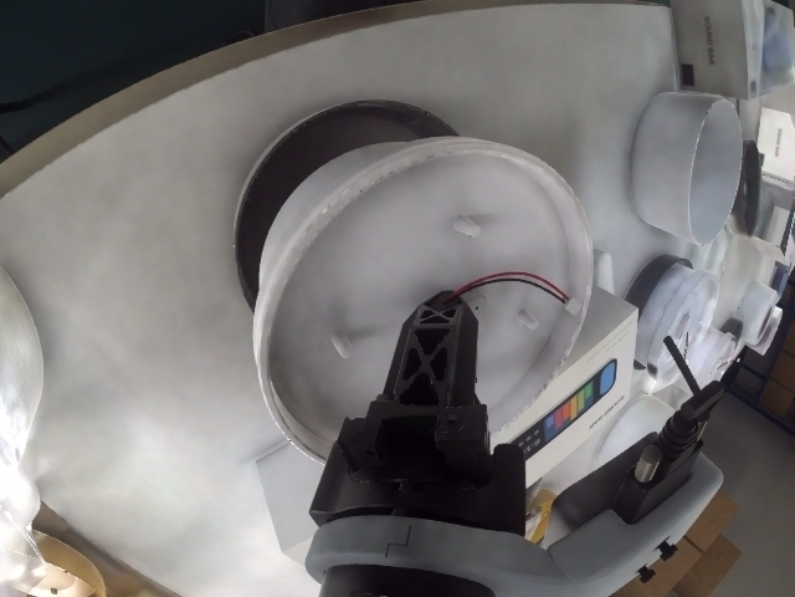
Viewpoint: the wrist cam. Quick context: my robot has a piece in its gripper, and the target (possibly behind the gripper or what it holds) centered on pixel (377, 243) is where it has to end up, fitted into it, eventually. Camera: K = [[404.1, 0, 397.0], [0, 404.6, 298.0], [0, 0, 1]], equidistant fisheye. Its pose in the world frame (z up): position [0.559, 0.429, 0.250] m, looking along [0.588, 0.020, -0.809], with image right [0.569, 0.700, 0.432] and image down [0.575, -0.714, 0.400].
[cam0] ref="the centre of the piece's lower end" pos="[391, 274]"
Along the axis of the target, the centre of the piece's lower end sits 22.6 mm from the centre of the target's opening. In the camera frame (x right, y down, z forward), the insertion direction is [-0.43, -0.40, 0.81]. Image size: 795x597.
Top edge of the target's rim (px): [376, 103]
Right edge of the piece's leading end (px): [497, 257]
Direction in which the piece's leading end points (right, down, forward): [-0.40, -0.44, 0.81]
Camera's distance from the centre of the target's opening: 25.0 cm
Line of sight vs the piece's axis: 33°
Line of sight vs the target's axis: 29°
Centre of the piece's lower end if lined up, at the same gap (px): [393, 255]
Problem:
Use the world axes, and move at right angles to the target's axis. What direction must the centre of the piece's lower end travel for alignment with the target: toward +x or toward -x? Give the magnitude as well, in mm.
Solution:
8.1 mm -x
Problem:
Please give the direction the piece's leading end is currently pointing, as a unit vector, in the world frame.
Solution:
[0.00, 0.05, -1.00]
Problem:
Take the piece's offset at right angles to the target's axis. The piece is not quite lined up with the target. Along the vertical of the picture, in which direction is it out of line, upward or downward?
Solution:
Downward
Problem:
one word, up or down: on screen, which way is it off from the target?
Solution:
down
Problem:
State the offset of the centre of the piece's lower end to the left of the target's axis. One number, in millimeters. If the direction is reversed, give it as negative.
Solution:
1.4
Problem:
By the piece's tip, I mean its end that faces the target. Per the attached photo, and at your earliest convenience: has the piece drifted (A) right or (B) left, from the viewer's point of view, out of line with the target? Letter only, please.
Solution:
B
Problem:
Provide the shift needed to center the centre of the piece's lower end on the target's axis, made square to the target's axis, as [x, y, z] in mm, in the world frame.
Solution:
[-8.1, 8.4, 0.0]
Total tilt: 3°
